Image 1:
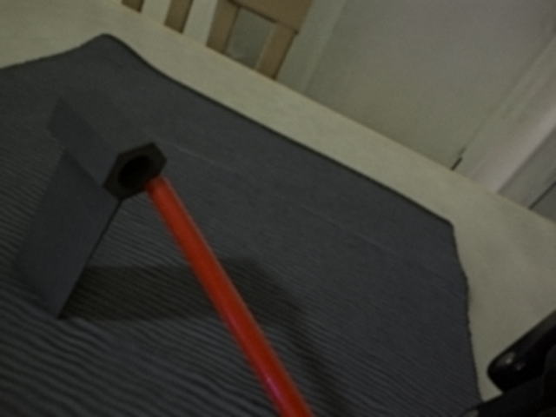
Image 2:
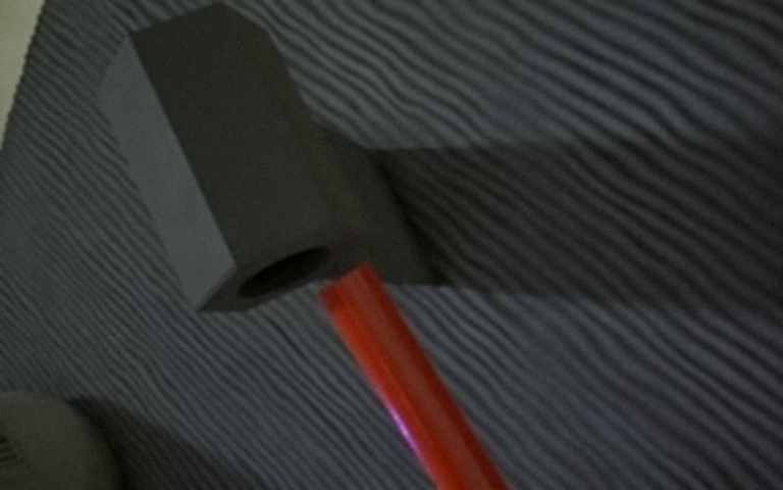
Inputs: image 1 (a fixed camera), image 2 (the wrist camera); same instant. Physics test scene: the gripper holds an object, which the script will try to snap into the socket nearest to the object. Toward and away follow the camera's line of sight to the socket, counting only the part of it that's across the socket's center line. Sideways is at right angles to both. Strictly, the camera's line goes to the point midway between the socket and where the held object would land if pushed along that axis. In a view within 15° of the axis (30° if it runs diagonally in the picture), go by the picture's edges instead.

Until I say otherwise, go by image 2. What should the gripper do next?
Tilt the object's tail end 6° left and 14° closer to the camera, pivoting on its leading end. Shift the object 6 mm left. Then push it straight in.
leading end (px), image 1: (155,183)
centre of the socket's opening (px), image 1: (136,172)
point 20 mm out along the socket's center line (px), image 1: (177,212)
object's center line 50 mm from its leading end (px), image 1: (238,318)
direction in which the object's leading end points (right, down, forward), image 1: [-0.56, -0.80, 0.24]
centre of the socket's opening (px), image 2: (286,272)
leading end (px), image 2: (341,277)
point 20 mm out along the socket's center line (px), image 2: (358,423)
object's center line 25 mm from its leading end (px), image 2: (452,454)
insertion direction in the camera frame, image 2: [-0.45, -0.86, 0.23]
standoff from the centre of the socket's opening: 4 mm
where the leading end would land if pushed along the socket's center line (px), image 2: (327,250)
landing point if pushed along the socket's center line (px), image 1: (148,176)

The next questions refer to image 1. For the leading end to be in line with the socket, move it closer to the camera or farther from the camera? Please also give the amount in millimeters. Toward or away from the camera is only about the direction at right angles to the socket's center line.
closer, 6 mm
